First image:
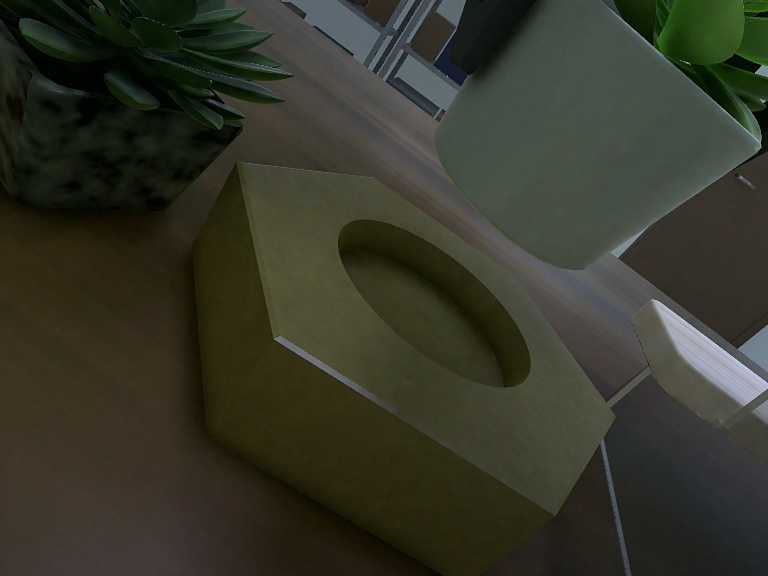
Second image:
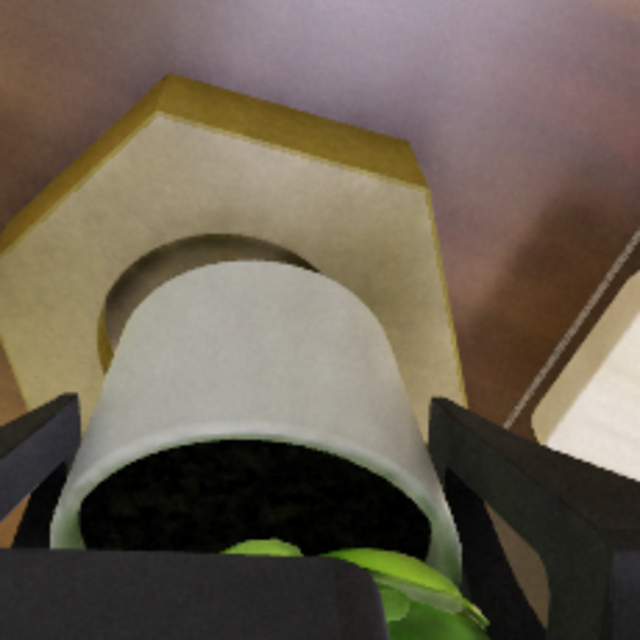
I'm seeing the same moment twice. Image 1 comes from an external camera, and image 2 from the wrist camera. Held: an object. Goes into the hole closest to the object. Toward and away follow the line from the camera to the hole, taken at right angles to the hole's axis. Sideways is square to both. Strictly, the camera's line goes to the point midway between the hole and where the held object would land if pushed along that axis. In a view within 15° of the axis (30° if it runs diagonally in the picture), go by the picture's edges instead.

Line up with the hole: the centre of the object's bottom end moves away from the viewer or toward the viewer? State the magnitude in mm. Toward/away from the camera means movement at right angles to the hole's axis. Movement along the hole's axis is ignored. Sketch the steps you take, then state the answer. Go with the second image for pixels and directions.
The second image: leading end at (253, 364), hole at (223, 347)
The first image: leading end at (510, 197), hole at (438, 295)
Let g be the gap along the axis, d the offset away from the second image's camera, and s the offset to the right in the second image
s ≈ 7.2 mm
In the second image it looks 3.0 mm out along the axis: 0.57 g + 0.82 d - 0.02 s = 3.0
In the first image it looks 35.8 mm out along the axis: 0.92 g - 0.34 d + 0.19 s = 35.8
Solving: g = 30.9 mm, d = -17.6 mm
Final answer: 17.6 mm away

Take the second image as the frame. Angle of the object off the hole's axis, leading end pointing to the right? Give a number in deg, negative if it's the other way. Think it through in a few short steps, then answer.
Leading end at (253, 364)
30 mm back along its center line: (252, 474)
If it were straight, that would be at (251, 459)
The difference has a component of 1.4 px to the right
At about 5.29 px/mm, that's 1.4 / 5.29 = 0.3 mm
Its back end leans asin(0.3 / 30) = 1° that way, so its leading end points to the left
Final answer: -1

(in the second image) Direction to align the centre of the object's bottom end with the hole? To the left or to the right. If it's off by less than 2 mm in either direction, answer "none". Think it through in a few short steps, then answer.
Leading end at (253, 364), hole at (223, 347)
Gap along the axis ≈ 30.8 mm
Pushed straight in, it lands at (254, 291)
Its miss has a component of 28.3 px to the right
Scale that way ≈ 3.9 px/mm
Offset = 28.3 / 3.9 = 7.3 mm
Final answer: Left

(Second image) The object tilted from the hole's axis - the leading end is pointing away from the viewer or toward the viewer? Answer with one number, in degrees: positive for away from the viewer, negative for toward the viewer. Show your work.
Leading end at (253, 364)
30 mm back along its center line: (252, 474)
If it were straight, that would be at (251, 459)
The difference has a component of 16.4 px away from the viewer
At about 4.17 px/mm, that's 16.4 / 4.17 = 3.9 mm
Its back end leans asin(3.9 / 30) = 7° that way, so its leading end points toward the viewer
Final answer: -7
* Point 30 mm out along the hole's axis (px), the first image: (505, 215)
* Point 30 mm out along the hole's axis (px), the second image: (218, 423)
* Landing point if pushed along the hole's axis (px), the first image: (448, 273)
